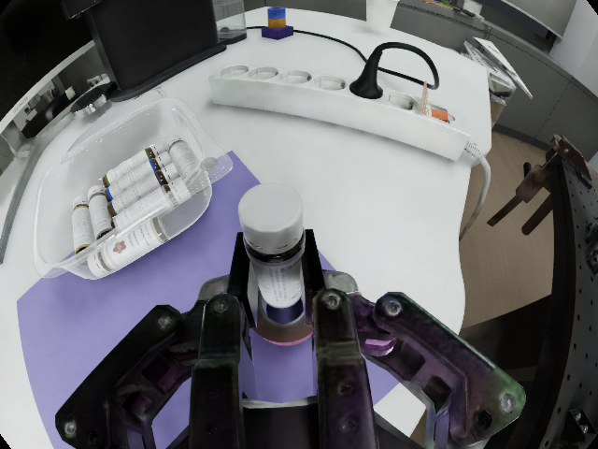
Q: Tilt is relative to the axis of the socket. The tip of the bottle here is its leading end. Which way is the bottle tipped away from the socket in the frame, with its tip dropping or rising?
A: dropping
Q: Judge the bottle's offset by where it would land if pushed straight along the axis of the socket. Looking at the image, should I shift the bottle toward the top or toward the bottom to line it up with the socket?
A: Shift it toward the bottom of the image.
